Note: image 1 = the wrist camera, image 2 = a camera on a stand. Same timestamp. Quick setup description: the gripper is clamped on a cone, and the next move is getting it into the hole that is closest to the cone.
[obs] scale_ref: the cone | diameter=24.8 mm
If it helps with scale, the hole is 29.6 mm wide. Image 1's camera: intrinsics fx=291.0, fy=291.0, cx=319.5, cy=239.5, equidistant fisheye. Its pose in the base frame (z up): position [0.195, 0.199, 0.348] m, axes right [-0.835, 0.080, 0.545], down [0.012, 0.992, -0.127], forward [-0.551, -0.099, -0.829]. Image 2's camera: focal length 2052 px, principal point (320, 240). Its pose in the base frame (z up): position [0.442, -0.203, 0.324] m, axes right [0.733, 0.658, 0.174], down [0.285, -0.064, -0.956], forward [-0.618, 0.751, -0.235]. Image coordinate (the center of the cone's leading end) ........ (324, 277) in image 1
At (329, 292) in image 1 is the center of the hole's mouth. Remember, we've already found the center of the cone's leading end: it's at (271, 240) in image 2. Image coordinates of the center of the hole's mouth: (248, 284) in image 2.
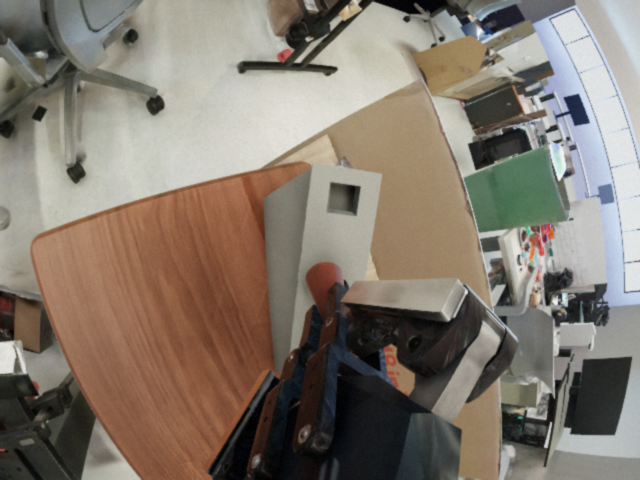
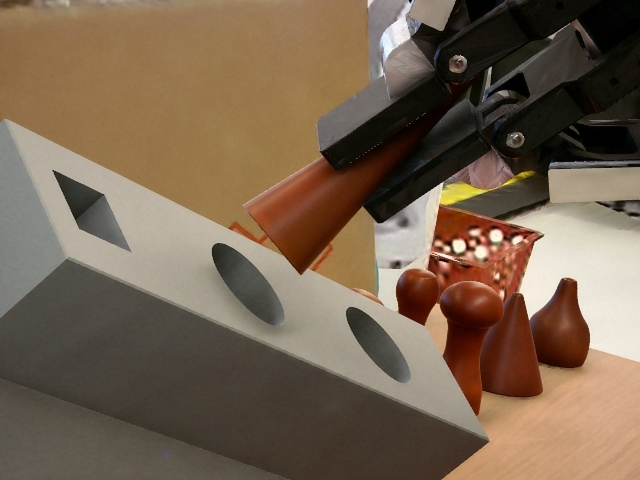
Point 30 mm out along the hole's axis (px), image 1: (331, 310)
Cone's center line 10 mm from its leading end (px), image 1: (326, 287)
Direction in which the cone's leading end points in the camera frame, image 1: [-0.15, -0.47, 0.87]
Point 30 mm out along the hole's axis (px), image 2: (326, 217)
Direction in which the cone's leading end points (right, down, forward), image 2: [-0.77, 0.64, -0.02]
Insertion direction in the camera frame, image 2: [-0.73, 0.62, 0.29]
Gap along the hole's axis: 19.5 mm
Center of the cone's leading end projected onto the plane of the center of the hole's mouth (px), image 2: (219, 284)
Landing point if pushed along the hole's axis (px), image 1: (323, 268)
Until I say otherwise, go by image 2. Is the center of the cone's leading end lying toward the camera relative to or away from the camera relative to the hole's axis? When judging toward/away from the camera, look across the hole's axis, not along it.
Toward
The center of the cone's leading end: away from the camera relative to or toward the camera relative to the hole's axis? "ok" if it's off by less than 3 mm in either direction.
Toward
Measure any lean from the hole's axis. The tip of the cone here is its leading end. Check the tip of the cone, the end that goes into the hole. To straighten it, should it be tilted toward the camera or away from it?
Away from it
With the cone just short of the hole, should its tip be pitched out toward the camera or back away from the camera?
Back away from the camera
